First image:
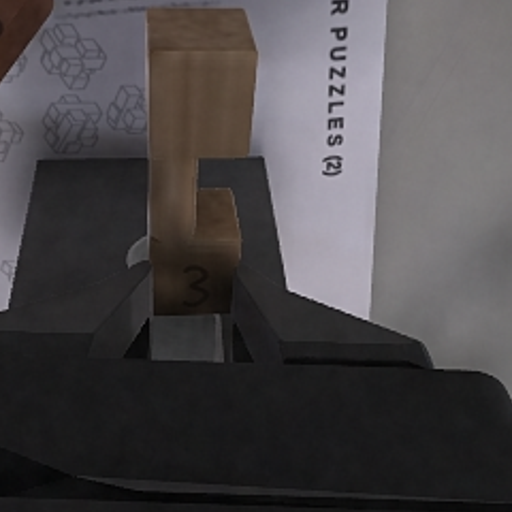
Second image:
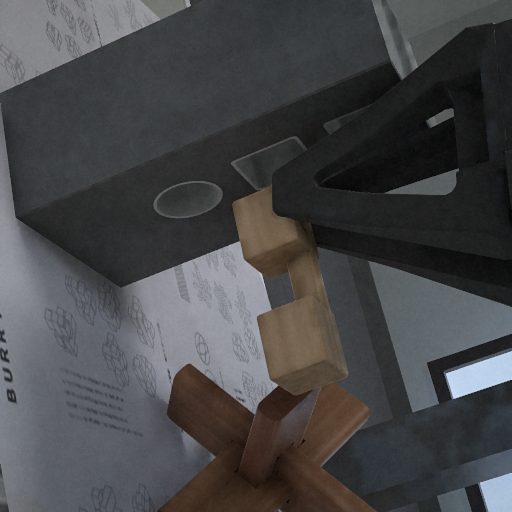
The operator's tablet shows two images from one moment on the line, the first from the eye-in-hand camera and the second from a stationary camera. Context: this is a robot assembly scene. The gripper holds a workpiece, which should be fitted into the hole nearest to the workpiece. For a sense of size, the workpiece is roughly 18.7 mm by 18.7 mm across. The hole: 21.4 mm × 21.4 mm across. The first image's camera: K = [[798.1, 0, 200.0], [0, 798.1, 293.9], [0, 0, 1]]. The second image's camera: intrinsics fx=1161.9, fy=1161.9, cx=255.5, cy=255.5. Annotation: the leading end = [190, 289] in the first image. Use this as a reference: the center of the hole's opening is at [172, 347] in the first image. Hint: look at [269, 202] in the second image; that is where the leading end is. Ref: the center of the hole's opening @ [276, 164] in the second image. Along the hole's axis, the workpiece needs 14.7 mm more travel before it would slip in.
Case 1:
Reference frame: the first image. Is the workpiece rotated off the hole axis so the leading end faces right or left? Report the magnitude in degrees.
Left, 1°
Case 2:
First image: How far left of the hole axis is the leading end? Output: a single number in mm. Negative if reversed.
-4
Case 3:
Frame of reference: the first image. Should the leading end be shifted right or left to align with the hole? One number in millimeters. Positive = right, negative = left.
-4
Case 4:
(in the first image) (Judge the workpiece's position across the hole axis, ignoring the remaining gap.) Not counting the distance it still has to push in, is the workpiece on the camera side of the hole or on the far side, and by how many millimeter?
On the far side, 4 mm.
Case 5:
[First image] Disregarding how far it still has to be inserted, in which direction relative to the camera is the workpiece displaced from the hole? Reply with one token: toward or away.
away
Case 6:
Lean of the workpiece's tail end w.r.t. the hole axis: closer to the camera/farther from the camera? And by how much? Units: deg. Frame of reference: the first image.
0°
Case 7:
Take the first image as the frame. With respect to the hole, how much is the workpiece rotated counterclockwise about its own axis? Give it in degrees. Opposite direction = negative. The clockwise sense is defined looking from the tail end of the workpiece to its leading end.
+2
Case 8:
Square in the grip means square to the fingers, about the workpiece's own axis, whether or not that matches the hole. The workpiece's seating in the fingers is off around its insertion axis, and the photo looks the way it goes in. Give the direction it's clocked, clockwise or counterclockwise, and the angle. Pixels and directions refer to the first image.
counterclockwise, 6°
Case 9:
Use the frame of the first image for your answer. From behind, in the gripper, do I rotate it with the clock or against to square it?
with
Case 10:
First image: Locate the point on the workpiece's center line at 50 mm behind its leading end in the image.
[197, 89]
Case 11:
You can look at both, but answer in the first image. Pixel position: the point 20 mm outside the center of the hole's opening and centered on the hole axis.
[171, 284]
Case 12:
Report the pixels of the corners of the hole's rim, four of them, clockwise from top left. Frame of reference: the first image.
[128, 316], [215, 314], [220, 380], [125, 382]
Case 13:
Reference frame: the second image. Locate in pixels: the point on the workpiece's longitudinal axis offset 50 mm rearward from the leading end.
[301, 342]
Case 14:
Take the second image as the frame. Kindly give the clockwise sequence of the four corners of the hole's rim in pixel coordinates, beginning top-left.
[233, 162], [294, 137], [317, 165], [259, 189]
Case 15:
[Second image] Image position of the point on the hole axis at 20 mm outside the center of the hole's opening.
[289, 216]
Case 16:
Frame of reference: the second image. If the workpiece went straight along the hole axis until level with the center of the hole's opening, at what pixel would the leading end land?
[259, 163]
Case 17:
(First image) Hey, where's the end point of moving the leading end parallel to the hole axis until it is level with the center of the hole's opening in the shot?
[190, 334]
